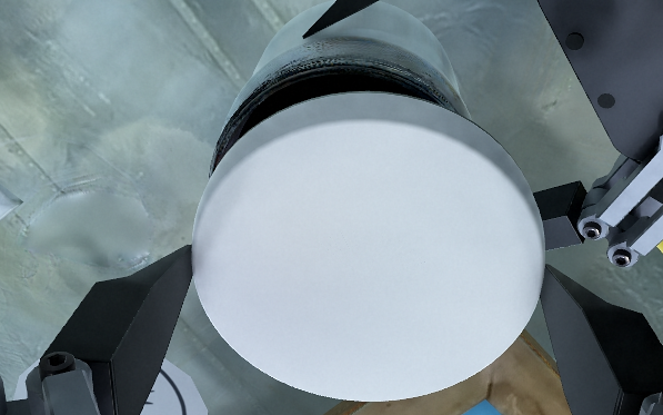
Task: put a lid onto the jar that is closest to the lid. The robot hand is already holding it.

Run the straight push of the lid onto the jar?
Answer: Not yet. Swing the lid's tail end 9° towards the camera, pivoting on its leading end. Shift the lid 6.8 mm left and 4.4 mm away from the camera. Then push it straight on.
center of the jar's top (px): (344, 205)
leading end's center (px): (366, 250)
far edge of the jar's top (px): (338, 323)
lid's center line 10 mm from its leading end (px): (365, 273)
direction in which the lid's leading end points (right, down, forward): [0.06, -0.54, 0.84]
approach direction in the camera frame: [0.05, -0.41, 0.91]
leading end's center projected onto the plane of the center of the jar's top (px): (367, 193)
